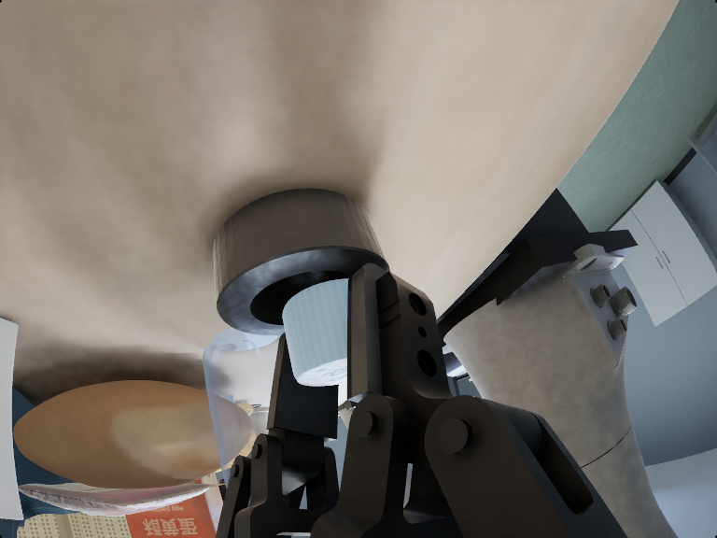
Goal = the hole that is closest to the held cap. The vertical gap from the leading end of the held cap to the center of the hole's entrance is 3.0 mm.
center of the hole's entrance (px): (306, 301)
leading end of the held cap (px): (334, 306)
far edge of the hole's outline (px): (313, 321)
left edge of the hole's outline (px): (252, 315)
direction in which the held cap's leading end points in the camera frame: [-0.23, -0.82, 0.52]
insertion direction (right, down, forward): [-0.29, -0.83, 0.47]
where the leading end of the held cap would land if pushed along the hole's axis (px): (331, 297)
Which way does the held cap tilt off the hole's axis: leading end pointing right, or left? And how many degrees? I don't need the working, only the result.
right, 3°
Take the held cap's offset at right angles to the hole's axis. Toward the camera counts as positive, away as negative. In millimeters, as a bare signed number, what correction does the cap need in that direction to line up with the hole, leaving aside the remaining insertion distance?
2.1
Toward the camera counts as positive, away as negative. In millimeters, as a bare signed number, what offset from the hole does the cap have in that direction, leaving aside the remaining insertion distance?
-2.1
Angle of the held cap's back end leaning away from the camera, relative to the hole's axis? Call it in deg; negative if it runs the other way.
-3
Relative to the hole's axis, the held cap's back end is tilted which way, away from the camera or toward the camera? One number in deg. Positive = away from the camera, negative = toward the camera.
-3
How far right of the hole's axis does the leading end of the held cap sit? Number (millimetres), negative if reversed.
+8.3
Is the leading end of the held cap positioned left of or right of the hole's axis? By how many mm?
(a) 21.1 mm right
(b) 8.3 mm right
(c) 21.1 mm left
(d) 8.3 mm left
b
